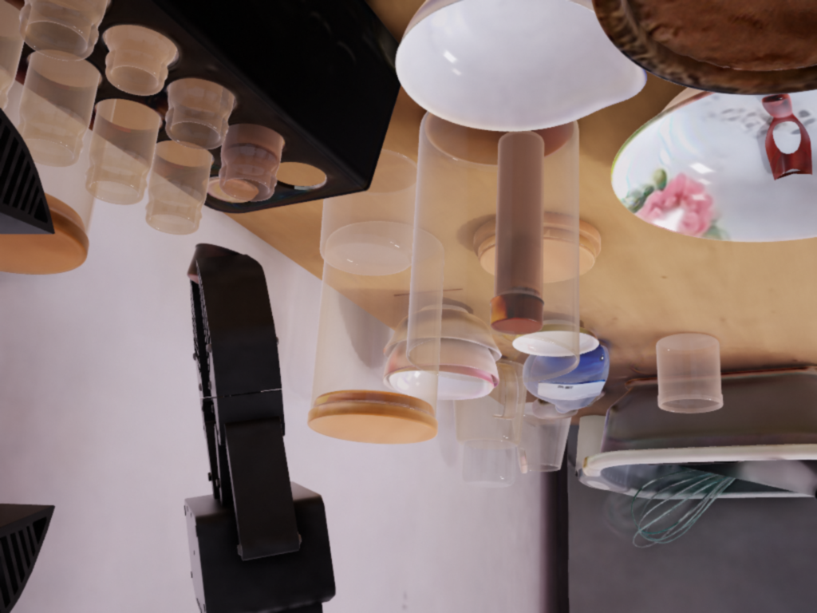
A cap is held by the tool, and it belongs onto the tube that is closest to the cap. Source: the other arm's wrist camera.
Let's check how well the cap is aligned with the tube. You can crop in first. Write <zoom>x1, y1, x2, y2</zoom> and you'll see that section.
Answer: <zoom>140, 140, 330, 330</zoom>
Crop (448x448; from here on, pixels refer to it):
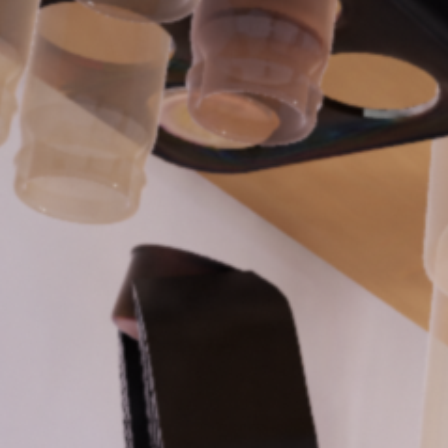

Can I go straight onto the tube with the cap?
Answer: No. Tilt the cap's tail end 11.2 degrees right and 9.7 degrees to the near side, pivoting on its leading end. Move the cap 0.004 m right and 0.002 m to the far side. Then guide it straight on.

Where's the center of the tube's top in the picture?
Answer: (250, 118)

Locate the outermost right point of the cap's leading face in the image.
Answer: (284, 300)

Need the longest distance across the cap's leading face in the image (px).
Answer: 161

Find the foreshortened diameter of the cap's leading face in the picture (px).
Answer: 32

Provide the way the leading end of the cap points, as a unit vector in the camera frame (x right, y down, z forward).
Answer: [0.28, -0.94, 0.21]

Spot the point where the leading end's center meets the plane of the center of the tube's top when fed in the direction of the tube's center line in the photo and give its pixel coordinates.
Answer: (230, 111)

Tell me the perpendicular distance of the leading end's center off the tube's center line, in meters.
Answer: 0.005
